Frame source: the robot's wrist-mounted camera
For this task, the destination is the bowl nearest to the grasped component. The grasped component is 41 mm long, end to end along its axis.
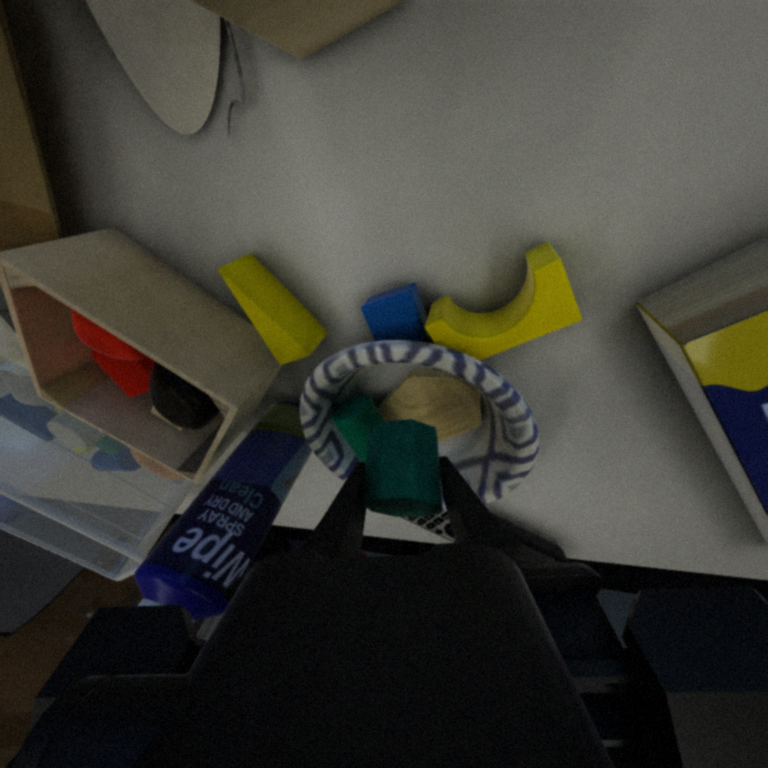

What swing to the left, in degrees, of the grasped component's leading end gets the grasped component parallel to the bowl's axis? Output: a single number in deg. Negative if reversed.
-13
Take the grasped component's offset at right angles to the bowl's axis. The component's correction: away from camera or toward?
Away from the camera.
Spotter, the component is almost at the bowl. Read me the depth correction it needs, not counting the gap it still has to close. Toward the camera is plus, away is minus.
-20.9 mm
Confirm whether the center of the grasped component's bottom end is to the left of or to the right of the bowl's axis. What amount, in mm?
left, 3.4 mm
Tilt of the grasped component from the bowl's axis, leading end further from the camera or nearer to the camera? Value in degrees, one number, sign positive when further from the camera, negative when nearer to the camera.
-14
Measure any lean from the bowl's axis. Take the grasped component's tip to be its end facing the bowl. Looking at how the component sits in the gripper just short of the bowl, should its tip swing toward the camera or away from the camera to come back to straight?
Its tip should swing 14° away from the camera.
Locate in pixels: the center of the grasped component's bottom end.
(403, 435)
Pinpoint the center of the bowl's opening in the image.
(406, 446)
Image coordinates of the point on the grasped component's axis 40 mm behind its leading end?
(403, 509)
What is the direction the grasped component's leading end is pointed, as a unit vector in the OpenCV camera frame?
[0.03, -0.81, 0.59]
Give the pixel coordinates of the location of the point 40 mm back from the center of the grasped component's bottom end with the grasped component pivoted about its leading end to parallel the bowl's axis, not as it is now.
(387, 498)
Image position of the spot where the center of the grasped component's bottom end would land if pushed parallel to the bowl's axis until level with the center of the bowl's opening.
(406, 423)
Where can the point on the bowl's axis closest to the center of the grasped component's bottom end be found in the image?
(403, 458)
